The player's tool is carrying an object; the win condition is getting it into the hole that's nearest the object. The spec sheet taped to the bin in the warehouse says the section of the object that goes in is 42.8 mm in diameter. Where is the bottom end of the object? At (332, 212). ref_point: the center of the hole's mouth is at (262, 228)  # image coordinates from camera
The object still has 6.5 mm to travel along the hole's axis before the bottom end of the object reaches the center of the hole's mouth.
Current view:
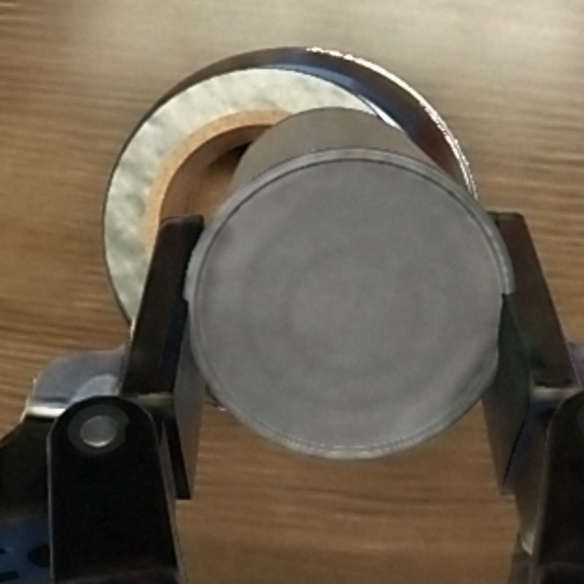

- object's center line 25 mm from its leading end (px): (338, 242)
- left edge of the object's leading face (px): (226, 214)
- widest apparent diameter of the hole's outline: 211 px
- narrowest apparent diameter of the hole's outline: 209 px
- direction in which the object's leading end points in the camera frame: [0.04, -0.07, 1.00]
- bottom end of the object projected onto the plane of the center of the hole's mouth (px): (333, 214)
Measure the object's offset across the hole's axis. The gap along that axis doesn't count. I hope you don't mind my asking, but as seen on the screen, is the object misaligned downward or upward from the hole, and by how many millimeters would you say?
Upward, 3.0 mm
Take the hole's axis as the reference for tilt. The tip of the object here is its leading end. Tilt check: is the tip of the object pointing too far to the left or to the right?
left
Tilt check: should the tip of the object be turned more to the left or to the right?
right
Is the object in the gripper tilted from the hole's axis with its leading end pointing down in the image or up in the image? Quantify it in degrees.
14 deg up
